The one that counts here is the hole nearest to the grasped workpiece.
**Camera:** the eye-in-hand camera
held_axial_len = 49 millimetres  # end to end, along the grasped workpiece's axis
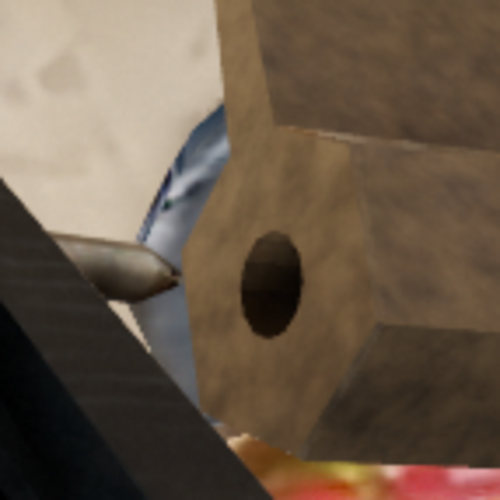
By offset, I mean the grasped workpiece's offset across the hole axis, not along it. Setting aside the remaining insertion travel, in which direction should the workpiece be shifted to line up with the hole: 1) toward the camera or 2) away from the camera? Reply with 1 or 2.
2
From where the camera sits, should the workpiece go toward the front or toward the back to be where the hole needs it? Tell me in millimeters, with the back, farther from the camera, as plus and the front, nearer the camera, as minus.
+2.8 mm
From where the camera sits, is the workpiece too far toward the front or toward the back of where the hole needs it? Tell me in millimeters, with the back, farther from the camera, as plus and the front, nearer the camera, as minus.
-2.8 mm
